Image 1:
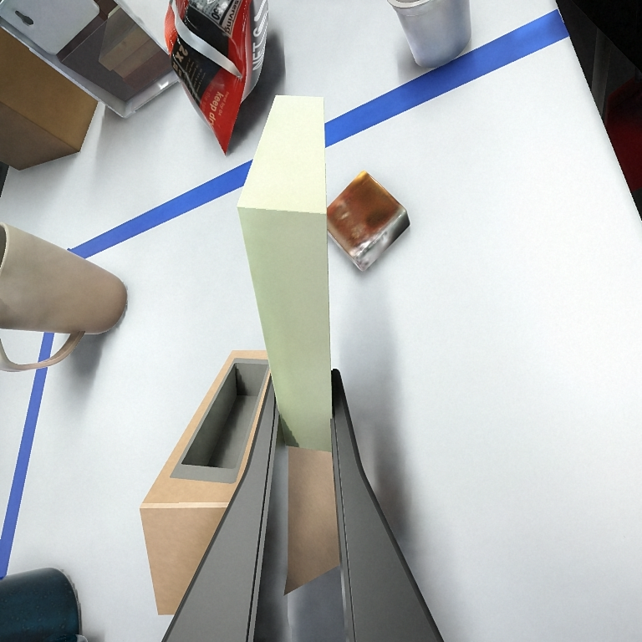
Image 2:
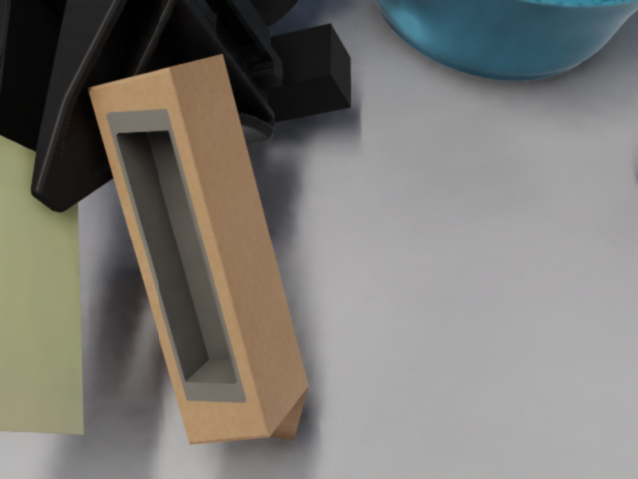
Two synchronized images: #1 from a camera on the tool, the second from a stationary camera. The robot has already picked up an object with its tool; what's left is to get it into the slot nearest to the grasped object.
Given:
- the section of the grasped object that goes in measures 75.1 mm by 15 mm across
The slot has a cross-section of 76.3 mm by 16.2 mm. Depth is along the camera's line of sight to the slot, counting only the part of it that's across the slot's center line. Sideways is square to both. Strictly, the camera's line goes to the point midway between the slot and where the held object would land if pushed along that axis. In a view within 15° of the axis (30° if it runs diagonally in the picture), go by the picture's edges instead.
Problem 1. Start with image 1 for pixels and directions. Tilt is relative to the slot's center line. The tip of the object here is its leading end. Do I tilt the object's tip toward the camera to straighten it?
Yes.

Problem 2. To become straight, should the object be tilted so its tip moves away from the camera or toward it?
It should be tilted so its tip moves toward the camera.

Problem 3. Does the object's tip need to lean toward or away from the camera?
It needs to lean toward the camera.

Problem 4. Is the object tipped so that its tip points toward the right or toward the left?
Its tip points toward the right.

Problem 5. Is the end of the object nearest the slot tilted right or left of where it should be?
right

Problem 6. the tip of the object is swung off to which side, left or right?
right

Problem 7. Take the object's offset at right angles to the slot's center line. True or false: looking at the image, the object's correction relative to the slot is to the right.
False
